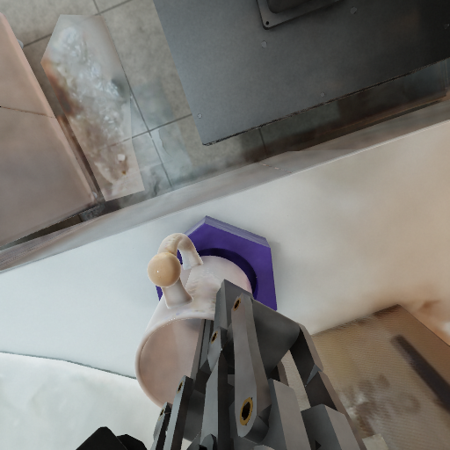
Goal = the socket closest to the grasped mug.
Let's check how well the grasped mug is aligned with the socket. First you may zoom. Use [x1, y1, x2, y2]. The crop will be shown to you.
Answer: [100, 200, 270, 370]
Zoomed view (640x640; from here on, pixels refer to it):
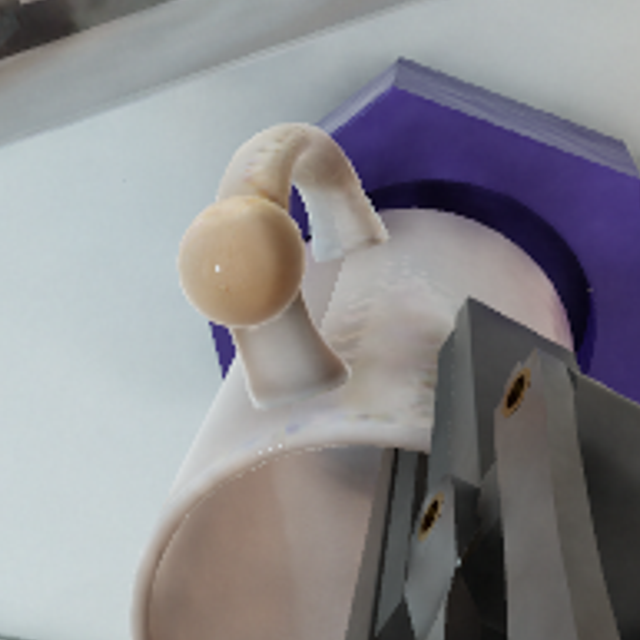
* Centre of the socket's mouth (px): (435,331)
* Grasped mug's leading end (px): (414,350)
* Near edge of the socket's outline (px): (449,180)
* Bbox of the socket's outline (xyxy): [275, 180, 595, 470]
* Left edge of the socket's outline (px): (274,317)
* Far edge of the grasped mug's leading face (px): (402,482)
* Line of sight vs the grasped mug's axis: 30°
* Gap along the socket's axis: 5 mm
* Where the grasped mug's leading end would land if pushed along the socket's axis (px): (415,341)
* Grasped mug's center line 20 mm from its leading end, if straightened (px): (409,392)

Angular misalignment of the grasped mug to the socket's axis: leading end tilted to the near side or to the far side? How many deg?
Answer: 0°

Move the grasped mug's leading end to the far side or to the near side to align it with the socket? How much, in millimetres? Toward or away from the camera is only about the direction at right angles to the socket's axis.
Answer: Near side, 3 mm

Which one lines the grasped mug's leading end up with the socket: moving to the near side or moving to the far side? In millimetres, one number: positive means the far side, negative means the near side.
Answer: -3
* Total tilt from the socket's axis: 1°
